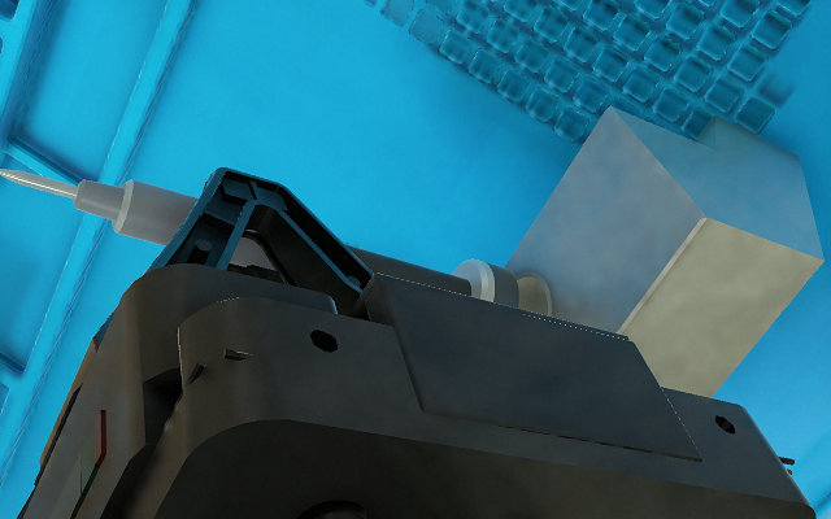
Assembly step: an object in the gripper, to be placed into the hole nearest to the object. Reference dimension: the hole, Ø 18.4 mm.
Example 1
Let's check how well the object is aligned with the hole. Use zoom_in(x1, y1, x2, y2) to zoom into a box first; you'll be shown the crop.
zoom_in(380, 190, 600, 410)
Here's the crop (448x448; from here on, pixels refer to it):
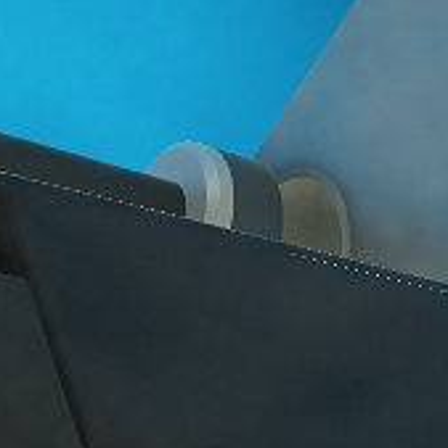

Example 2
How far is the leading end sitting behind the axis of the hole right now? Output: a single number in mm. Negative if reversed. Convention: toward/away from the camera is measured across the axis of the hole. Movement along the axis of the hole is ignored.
6.9

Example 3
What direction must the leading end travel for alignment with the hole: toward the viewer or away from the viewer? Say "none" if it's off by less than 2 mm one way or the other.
toward

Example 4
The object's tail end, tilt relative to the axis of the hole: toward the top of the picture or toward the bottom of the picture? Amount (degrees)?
0 degrees

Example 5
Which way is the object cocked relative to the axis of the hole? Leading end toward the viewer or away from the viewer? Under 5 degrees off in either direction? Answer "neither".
neither

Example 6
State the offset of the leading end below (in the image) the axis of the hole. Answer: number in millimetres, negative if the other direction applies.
-1.4
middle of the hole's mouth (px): (282, 269)
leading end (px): (237, 242)
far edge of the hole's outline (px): (233, 255)
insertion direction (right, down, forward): [0.85, 0.25, 0.46]
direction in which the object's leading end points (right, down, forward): [0.86, 0.25, 0.45]
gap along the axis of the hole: 1.4 mm
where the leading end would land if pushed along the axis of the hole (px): (248, 246)
